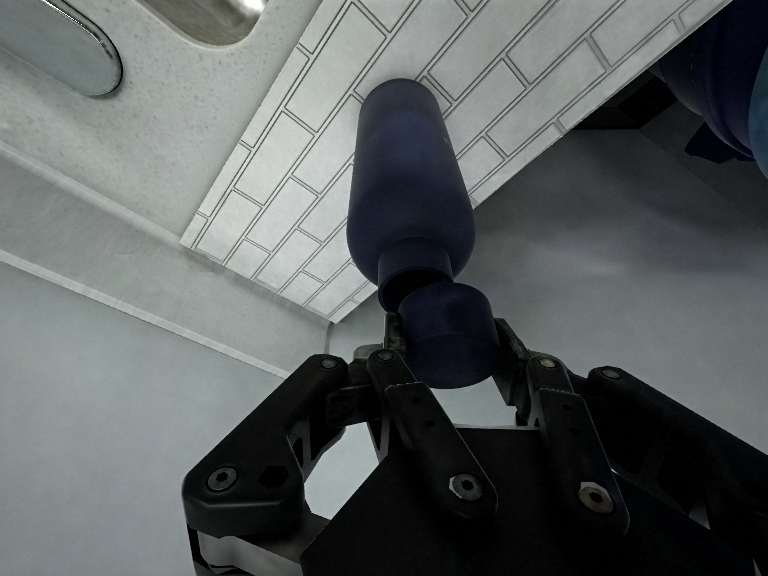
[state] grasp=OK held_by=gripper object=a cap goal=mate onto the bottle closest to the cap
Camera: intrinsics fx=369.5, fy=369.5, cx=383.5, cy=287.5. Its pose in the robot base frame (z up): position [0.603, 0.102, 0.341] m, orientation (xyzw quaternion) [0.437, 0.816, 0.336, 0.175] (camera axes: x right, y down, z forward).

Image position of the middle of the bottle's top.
(416, 295)

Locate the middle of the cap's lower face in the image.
(443, 313)

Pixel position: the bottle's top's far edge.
(420, 320)

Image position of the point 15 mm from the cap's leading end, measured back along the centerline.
(446, 339)

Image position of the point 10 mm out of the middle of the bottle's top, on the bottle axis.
(418, 311)

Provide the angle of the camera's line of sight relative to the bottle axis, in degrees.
46°

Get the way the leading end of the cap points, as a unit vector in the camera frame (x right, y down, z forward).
[0.02, -0.72, 0.69]

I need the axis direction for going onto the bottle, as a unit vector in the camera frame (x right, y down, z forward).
[-0.01, -0.70, 0.71]

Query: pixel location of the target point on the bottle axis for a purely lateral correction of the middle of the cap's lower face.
(418, 308)

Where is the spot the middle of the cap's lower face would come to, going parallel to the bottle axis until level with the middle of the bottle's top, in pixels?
(441, 300)

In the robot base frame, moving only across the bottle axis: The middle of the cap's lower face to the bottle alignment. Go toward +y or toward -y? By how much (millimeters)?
-y, 12 mm

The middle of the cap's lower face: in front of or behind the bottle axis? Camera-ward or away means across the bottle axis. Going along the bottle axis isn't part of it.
Behind

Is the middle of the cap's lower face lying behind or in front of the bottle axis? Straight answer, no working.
Behind

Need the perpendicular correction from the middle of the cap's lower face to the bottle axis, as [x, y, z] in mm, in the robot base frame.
[4.0, -11.6, 0.0]

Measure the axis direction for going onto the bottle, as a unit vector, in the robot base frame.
[0.00, 0.00, -1.00]

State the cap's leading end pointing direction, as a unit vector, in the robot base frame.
[-0.04, 0.01, -1.00]

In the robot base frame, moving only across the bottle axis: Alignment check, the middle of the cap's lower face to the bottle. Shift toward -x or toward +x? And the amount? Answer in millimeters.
+x, 4 mm
